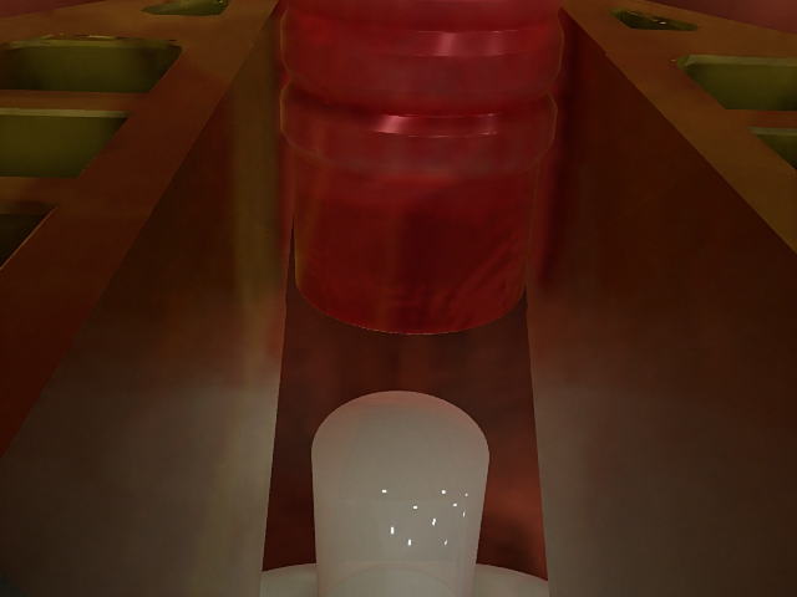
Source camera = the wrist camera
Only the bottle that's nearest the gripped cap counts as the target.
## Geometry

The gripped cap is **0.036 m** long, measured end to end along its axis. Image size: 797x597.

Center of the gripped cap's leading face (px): (409,281)
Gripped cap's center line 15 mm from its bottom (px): (417,120)
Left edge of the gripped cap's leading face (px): (296,276)
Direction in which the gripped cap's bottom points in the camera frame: [-0.04, 0.88, 0.47]
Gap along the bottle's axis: 19.8 mm
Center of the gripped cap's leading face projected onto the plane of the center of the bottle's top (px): (402,436)
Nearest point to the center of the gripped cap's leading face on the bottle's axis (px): (407,292)
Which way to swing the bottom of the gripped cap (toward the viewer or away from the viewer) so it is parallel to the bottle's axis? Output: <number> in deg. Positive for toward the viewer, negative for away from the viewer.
-7
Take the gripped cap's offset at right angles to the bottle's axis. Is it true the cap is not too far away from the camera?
No
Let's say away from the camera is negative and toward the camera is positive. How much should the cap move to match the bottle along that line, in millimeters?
+1.7 mm
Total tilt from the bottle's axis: 7 degrees
